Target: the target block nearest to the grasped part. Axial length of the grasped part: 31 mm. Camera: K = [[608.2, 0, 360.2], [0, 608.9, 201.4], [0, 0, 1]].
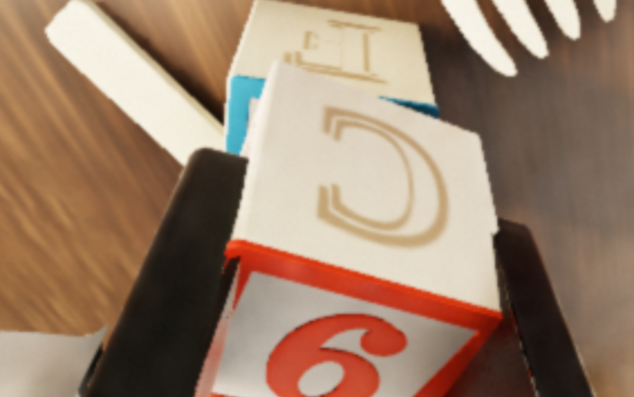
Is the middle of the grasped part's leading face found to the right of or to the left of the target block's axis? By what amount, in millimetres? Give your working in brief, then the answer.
Leading end at [340, 176], target block at [320, 177]
Gap along the axis ≈ 2.3 mm
Pushed straight on, it lands at [341, 167]
Its miss has a component of 19.8 px to the right
Scale that way ≈ 6.83 px/mm
Offset = 19.8 / 6.83 = 2.9 mm
=> right, 2.9 mm
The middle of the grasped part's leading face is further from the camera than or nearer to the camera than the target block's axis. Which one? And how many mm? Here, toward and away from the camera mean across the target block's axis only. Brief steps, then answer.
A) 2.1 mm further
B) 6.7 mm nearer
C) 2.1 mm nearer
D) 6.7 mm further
Leading end at [340, 176], target block at [320, 177]
Gap along the axis ≈ 2.3 mm
Pushed straight on, it lands at [341, 167]
Its miss has a component of 11.9 px nearer to the camera
Scale that way ≈ 5.69 px/mm
Offset = 11.9 / 5.69 = 2.1 mm
=> C
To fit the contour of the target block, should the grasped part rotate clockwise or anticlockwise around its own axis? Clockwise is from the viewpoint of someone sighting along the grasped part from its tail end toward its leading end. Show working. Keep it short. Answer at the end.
Across its leading end, its midline runs from [243, 143] to [430, 206]
Matched to the target block, that would run from [240, 160] to [438, 191]
So it's rolled about 13° clockwise
=> anticlockwise
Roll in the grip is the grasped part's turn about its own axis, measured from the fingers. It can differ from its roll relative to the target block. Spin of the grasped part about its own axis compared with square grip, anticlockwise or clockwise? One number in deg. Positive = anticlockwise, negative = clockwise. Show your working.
Across its leading end, its midline runs from [243, 143] to [430, 206]
Square in the fingers, that would run from [241, 151] to [434, 199]
So it's rolled about 6° clockwise
=> -6
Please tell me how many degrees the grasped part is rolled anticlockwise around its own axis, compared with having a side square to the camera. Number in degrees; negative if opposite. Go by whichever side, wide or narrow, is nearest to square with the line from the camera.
-17
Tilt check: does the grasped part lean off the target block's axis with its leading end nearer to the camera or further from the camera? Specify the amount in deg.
nearer, 7°
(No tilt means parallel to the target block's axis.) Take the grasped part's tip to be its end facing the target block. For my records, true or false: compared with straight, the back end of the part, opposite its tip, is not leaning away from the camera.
False
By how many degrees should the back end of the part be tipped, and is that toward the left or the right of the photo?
2°, toward the right.
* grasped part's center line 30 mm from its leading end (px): [323, 360]
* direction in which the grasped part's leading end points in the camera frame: [0.04, -0.69, 0.73]
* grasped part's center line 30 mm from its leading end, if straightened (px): [334, 339]
